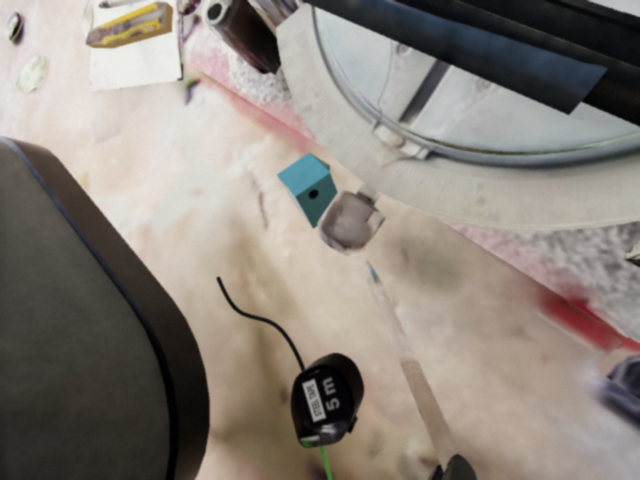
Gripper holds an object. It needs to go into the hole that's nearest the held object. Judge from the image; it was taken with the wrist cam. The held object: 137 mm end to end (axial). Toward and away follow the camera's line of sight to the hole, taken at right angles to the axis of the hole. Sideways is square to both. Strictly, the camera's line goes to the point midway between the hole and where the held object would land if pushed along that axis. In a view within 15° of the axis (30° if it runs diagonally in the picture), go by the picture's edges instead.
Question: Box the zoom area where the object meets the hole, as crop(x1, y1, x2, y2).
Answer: crop(260, 130, 430, 300)
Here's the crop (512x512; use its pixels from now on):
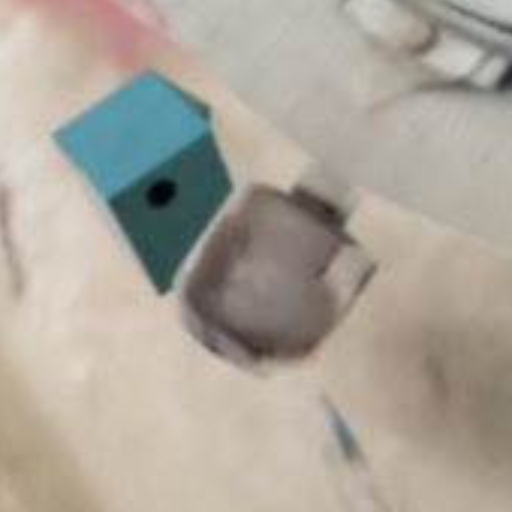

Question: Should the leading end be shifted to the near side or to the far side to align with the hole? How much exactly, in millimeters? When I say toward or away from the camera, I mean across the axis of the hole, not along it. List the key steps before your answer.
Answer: Leading end at x=318, y=397, hole at x=161, y=193
Gap along the axis ≈ 80.7 mm
Pushed straight in, it lands at x=152, y=209
Its miss has a component of 5.2 px to the far side
Scale that way ≈ 2.52 px/mm
Offset = 5.2 / 2.52 = 2.1 mm
Answer: 2.1 mm to the near side

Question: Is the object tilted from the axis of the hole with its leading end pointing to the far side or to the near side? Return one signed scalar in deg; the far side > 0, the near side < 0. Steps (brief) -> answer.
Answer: If it were straight, the object would be seen about 61° from end-on
It's seen about 40° from end-on
Its tail end leans 61 - 40 = 21° to the near side, so its leading end points to the far side
Answer: +21

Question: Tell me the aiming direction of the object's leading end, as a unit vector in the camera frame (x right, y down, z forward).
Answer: [-0.14, -0.54, 0.83]

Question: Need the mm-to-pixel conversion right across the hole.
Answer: 3.6

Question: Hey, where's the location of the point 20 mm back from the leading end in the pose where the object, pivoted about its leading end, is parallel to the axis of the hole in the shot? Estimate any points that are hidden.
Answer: x=372, y=459

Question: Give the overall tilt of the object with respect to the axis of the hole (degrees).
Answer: 25
